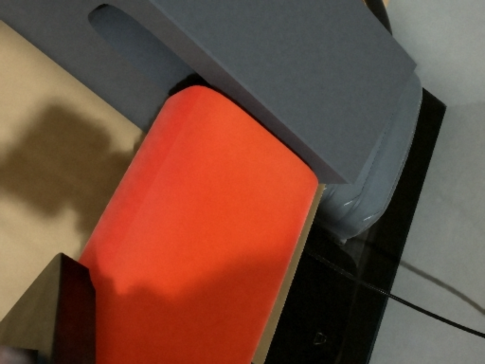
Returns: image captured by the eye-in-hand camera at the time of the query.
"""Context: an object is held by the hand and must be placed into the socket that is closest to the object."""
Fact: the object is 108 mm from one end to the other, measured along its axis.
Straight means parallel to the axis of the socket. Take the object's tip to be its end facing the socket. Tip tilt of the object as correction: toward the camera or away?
As correction, the tip should be tilted 12° toward the camera.
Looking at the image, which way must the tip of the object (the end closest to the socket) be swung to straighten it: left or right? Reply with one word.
right
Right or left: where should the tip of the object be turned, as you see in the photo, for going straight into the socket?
right
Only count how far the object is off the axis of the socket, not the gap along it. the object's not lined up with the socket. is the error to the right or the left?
to the right
